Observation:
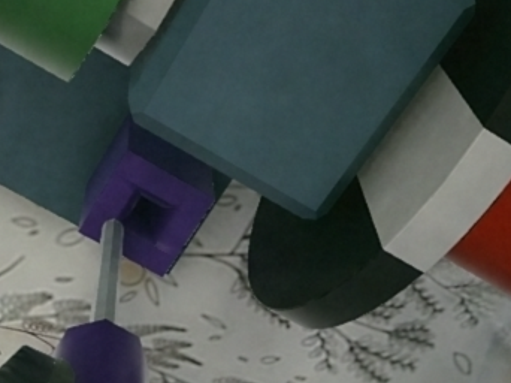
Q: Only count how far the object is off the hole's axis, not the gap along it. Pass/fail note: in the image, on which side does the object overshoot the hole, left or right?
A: Left
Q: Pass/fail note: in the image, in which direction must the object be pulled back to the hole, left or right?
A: Right
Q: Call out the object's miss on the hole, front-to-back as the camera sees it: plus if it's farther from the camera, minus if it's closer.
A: +1.4 mm
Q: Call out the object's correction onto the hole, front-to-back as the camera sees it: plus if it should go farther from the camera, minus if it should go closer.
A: -1.4 mm
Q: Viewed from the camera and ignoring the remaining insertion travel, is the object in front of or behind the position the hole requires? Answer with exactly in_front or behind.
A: behind
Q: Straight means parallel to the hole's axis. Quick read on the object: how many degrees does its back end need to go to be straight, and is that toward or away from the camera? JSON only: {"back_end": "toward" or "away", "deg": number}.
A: {"back_end": "away", "deg": 7}
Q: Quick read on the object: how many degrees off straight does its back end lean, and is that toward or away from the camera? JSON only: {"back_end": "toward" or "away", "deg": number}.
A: {"back_end": "toward", "deg": 7}
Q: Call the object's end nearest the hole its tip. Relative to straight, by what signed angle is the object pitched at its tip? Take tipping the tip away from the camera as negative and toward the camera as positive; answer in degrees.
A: -7°
